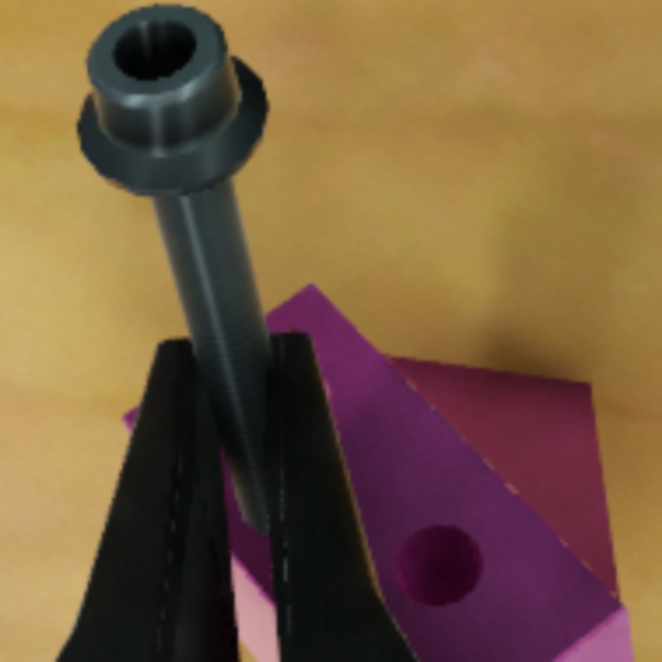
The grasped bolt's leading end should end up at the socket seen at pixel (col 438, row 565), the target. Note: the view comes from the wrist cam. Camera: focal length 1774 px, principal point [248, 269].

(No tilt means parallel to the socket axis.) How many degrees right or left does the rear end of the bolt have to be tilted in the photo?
4.4° left.
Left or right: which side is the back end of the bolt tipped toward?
Right
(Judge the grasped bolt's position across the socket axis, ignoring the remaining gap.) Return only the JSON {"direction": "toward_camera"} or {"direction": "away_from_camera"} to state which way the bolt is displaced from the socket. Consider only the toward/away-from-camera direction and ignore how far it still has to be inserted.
{"direction": "away_from_camera"}
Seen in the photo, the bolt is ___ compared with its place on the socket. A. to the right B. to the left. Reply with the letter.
B
